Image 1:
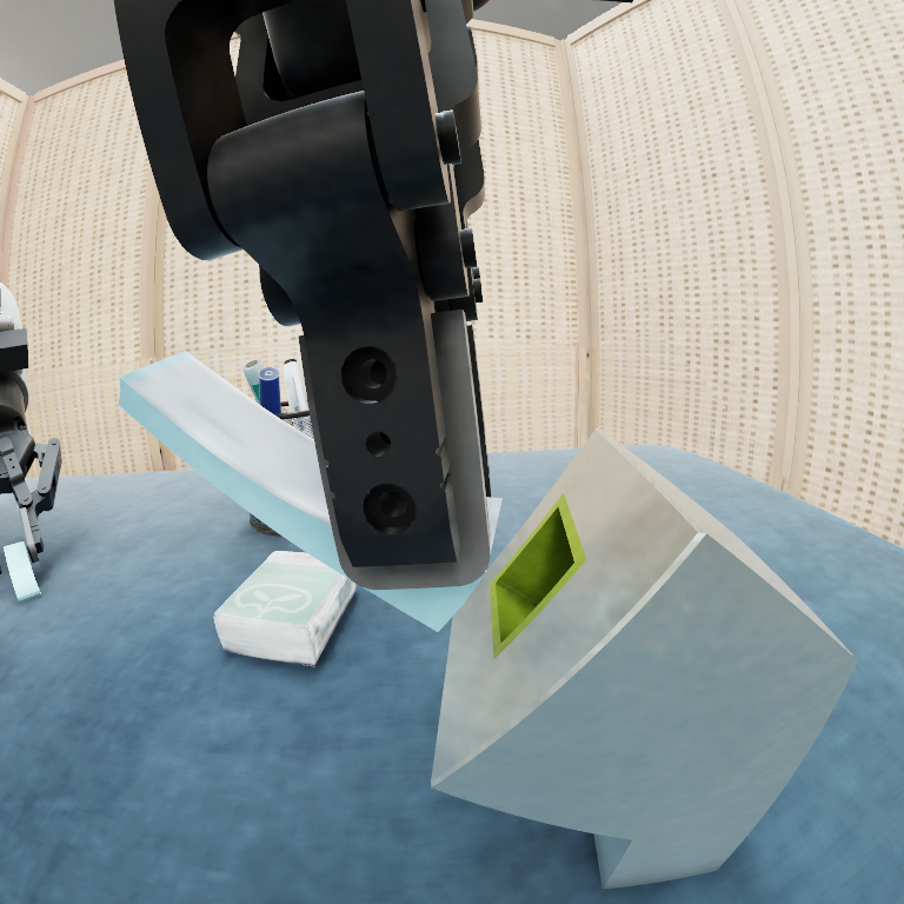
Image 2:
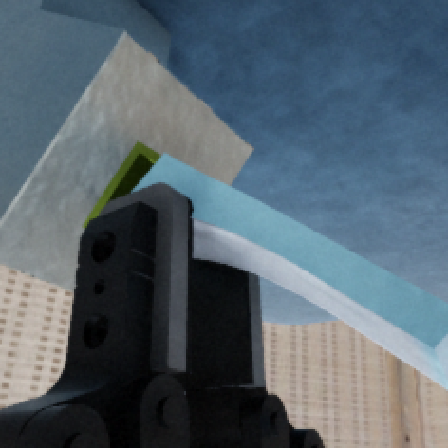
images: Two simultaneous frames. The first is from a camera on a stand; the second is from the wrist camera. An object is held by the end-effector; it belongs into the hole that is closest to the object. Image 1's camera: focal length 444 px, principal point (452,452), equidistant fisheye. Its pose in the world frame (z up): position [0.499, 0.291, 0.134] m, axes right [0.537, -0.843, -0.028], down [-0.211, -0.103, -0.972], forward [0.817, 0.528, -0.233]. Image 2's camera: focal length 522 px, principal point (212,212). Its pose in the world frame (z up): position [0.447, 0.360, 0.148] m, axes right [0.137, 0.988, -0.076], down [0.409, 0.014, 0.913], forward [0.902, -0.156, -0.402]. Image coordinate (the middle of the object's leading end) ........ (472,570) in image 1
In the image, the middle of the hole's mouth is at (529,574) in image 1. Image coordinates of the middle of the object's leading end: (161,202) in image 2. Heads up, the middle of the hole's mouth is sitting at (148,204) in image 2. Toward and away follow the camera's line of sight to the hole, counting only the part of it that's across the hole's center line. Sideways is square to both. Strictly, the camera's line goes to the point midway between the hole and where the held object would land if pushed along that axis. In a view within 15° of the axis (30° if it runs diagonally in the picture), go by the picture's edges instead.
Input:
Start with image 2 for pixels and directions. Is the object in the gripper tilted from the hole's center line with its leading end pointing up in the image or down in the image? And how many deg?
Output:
1.5° down

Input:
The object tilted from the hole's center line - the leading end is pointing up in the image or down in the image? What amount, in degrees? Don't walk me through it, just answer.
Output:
1.5° down

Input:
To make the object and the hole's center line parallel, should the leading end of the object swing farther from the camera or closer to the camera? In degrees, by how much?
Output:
0.9° farther

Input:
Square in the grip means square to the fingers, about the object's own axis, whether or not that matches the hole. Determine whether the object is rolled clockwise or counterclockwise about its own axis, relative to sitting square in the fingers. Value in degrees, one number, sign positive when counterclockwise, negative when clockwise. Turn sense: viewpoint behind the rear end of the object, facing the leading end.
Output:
-16.4

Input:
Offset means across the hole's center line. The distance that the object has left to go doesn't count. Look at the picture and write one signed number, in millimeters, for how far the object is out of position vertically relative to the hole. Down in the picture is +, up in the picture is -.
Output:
-2.3 mm

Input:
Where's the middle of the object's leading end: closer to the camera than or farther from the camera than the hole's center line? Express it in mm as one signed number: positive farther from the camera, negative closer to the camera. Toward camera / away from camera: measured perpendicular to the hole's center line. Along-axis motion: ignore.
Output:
-6.5

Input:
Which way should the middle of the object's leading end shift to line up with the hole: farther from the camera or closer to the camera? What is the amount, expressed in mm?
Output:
6.5 mm farther

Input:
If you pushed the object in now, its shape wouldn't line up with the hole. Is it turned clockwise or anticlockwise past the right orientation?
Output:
It's turned clockwise past it.

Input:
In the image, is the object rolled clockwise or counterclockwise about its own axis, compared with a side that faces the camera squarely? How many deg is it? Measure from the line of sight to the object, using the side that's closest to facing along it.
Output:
15.2° clockwise

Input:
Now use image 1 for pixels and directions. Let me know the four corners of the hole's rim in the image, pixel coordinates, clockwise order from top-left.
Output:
(557,506), (577,559), (496,648), (495,582)

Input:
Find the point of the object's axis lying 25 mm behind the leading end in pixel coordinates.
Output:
(353,500)

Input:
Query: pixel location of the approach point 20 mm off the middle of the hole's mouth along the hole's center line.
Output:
(445,523)

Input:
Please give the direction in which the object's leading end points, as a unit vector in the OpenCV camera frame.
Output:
[0.85, 0.52, 0.07]

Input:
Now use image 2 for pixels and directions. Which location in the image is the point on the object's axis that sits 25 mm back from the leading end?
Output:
(226,241)

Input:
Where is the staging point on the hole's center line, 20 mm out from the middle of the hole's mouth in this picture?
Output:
(190,233)

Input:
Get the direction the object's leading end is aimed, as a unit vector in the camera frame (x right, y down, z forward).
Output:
[-0.63, -0.35, 0.70]

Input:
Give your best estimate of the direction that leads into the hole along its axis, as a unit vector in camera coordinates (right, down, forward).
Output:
[-0.61, -0.36, 0.71]

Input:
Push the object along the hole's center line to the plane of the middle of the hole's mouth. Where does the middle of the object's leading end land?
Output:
(137,186)

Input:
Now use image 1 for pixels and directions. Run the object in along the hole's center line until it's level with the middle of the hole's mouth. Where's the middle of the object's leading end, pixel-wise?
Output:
(524,600)
